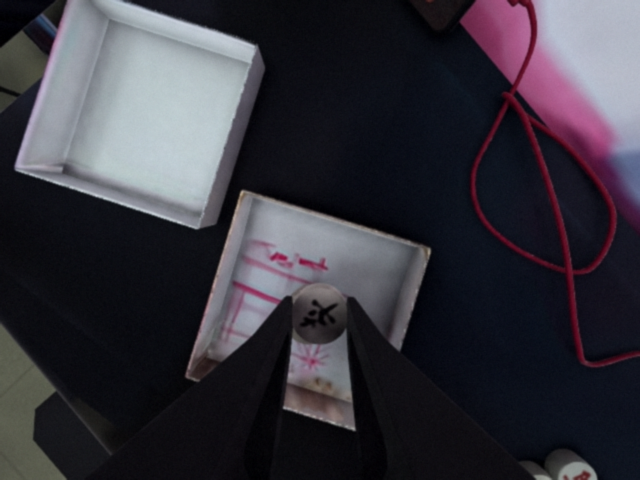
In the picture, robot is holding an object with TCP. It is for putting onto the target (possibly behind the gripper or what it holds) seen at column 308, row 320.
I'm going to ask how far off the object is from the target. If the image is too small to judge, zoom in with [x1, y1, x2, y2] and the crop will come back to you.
[240, 230, 370, 360]
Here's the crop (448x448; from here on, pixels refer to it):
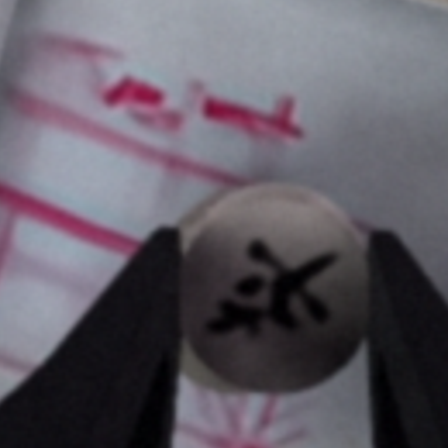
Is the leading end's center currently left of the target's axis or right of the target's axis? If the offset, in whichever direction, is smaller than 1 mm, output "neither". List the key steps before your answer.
Leading end at (275, 272), target at (236, 310)
Gap along the axis ≈ 6.1 mm
Pushed straight on, it lands at (276, 260)
Its miss has a component of 33.8 px right
Scale that way ≈ 6.62 px/mm
Offset = 33.8 / 6.62 = 5.1 mm
Final answer: Right
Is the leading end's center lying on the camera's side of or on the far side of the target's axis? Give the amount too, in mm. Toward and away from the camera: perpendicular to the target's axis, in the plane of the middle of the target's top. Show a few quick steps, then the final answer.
Leading end at (275, 272), target at (236, 310)
Gap along the axis ≈ 6.1 mm
Pushed straight on, it lands at (276, 260)
Its miss has a component of 53.9 px towards the camera
Scale that way ≈ 6.62 px/mm
Offset = 53.9 / 6.62 = 8.1 mm
Final answer: 8.1 mm to the camera's side
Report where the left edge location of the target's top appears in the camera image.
(149, 300)
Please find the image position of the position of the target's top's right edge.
(323, 320)
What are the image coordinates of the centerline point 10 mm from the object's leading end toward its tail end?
(274, 296)
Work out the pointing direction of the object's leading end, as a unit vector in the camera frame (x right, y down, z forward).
[0.01, -0.02, 1.00]
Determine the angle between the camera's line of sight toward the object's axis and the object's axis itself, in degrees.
18
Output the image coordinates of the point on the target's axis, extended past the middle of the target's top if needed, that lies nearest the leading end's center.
(234, 324)
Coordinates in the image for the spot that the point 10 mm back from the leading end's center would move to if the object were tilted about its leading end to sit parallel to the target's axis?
(275, 295)
